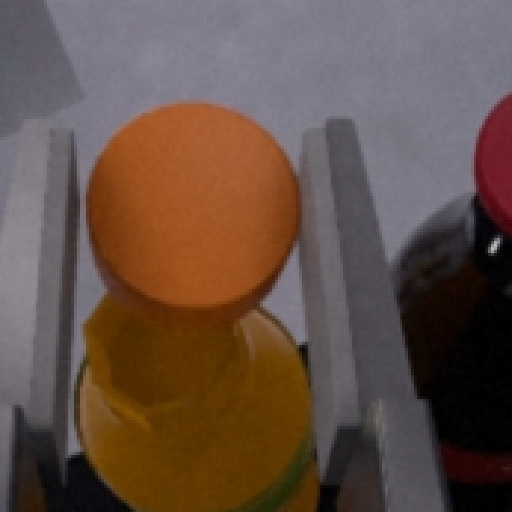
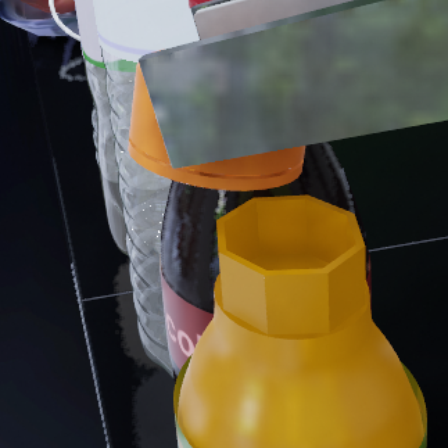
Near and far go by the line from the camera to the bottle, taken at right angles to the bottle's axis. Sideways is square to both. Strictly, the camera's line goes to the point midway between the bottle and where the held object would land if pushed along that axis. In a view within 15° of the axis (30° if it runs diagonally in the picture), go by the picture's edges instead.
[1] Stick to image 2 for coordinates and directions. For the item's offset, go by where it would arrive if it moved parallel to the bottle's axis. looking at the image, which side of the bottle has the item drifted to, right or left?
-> left

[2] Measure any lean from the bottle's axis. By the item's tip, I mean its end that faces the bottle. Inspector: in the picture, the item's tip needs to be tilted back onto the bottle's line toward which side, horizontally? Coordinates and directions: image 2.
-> Right

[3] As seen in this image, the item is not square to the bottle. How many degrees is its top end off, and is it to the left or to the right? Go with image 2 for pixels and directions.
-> 10 degrees, to the right

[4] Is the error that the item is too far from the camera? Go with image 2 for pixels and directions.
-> Yes

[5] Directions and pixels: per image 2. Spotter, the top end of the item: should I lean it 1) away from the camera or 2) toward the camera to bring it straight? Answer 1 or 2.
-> 2

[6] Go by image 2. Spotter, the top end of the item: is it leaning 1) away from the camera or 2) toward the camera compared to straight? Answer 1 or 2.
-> 1
